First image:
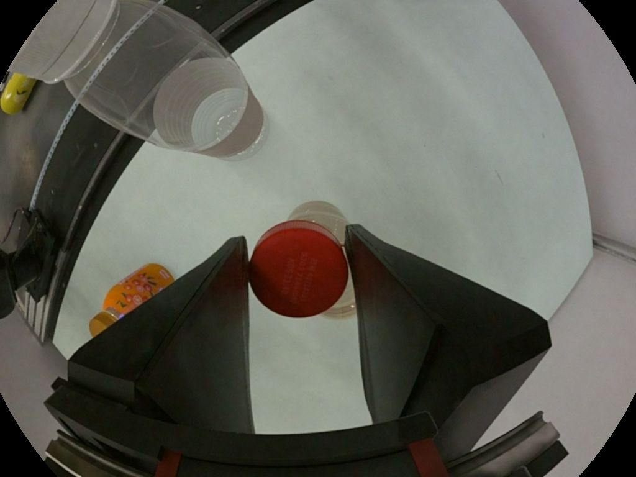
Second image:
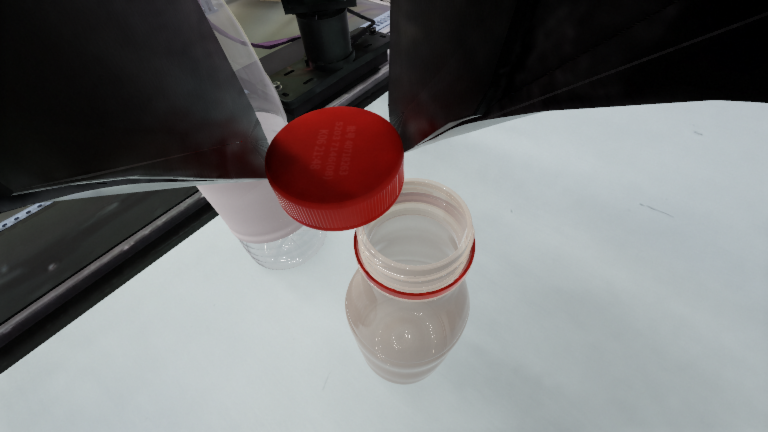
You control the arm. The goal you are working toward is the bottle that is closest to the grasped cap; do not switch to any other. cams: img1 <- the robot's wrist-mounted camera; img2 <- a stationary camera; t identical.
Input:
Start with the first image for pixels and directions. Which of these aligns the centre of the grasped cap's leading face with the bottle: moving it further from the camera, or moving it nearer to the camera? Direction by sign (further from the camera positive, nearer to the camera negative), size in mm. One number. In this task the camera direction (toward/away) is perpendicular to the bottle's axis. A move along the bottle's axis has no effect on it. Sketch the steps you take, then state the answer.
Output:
The first image: leading end at [298, 265], bottle at [341, 291]
The second image: leading end at [340, 176], bottle at [414, 218]
Let g be the gap along the axis, d the offset away from the first image's camera, and s the offset to the right in the first image
s ≈ -16.8 mm
In the first image it looks -16.3 mm out along the axis: 0.49 g + 0.86 d + 0.13 s = -16.3
In the second image it looks 11.7 mm out along the axis: 0.58 g - 0.72 d + 0.38 s = 11.7
Solving: g = 6.3 mm, d = -20.0 mm
=> 20.0

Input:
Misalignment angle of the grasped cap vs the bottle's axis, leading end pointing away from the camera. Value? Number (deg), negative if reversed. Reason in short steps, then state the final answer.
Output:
Leading end at [298, 265]
10 mm back along its center line: [298, 276]
If it were straight, that would be at [298, 275]
The difference has a component of 1.4 px further from the camera
At about 2.37 px/mm, that's 1.4 / 2.37 = 0.6 mm
Its back end leans asin(0.6 / 10) = 3° that way, so its leading end points nearer to the camera
=> -3

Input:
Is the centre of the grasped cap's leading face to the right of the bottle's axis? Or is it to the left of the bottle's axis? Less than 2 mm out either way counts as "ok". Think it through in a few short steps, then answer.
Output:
Leading end at [298, 265], bottle at [341, 291]
Gap along the axis ≈ 6.2 mm
Pushed straight on, it lands at [298, 260]
Its miss has a component of 36.4 px to the left
Scale that way ≈ 2.16 px/mm
Offset = 36.4 / 2.16 = 16.9 mm
=> Left

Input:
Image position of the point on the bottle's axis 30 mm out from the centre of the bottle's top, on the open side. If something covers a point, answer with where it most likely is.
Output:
[354, 328]

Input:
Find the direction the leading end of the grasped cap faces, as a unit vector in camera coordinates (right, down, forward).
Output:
[-0.07, -0.32, 0.95]

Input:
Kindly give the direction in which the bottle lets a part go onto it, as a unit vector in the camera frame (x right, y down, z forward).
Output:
[-0.07, -0.26, 0.96]

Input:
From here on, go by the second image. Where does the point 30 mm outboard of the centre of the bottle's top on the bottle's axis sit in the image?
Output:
[420, 139]

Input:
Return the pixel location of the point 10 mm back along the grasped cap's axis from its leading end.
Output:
[334, 153]

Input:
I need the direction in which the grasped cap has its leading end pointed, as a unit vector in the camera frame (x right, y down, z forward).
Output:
[0.04, 0.54, 0.84]

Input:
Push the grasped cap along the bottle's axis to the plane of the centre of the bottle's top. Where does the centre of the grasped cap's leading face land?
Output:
[343, 189]
